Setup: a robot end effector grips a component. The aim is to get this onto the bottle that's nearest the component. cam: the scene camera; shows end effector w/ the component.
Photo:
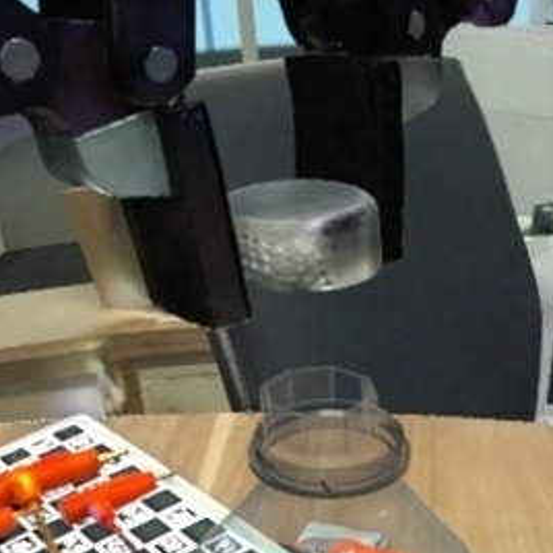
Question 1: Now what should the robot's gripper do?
Swing the component's top 4° to the far side, pivoting on its bottom. Move the component 2.9 mm to the near side. Then push it straight on.
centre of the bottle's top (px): (317, 390)
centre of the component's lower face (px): (301, 261)
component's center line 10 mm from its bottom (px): (297, 206)
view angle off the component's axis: 68°
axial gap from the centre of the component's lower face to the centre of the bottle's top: 23.4 mm
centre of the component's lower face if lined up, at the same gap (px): (311, 266)
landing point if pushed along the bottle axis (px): (308, 383)
